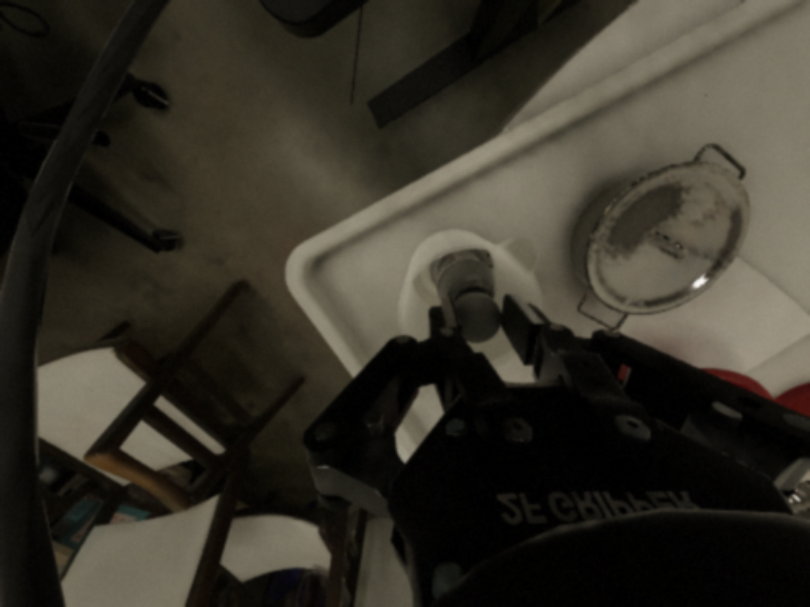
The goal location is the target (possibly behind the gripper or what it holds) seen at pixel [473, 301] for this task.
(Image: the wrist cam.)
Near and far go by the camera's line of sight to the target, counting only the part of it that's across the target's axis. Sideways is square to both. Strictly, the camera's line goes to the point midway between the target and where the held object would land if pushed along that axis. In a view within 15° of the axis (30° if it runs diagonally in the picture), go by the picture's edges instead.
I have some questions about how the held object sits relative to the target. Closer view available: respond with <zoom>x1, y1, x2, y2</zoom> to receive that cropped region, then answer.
<zoom>380, 230, 540, 390</zoom>
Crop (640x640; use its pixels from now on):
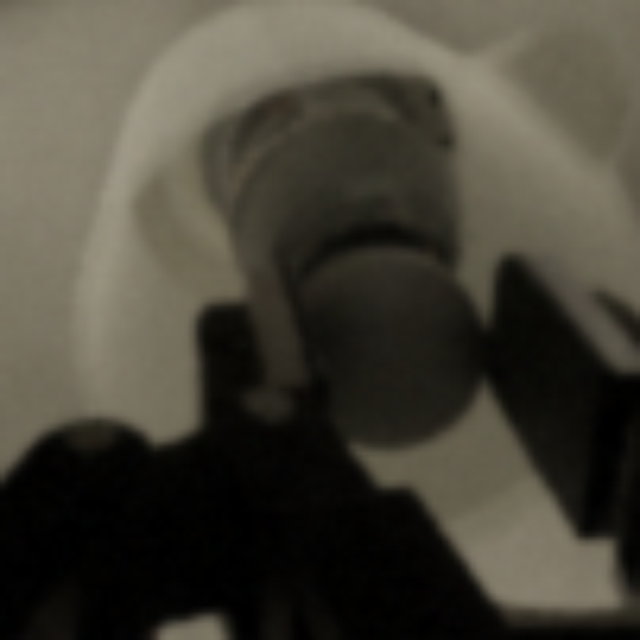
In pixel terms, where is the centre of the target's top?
[374, 284]
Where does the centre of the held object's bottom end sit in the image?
[378, 345]
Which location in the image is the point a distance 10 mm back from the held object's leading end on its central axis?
[393, 361]
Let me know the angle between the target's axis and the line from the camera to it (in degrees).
27°
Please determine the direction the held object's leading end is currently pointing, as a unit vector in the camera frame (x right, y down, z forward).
[0.02, -0.18, 0.98]
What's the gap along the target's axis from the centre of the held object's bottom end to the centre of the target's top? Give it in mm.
9.2 mm
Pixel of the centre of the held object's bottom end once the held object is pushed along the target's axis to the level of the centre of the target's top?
[366, 318]
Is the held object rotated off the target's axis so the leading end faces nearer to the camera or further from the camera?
Further
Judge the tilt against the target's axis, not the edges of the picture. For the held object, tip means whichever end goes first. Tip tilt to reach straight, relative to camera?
13° toward the camera.
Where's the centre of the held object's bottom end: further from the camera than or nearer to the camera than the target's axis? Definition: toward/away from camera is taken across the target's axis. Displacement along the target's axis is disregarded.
Further
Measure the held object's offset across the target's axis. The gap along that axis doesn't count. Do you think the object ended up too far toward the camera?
No
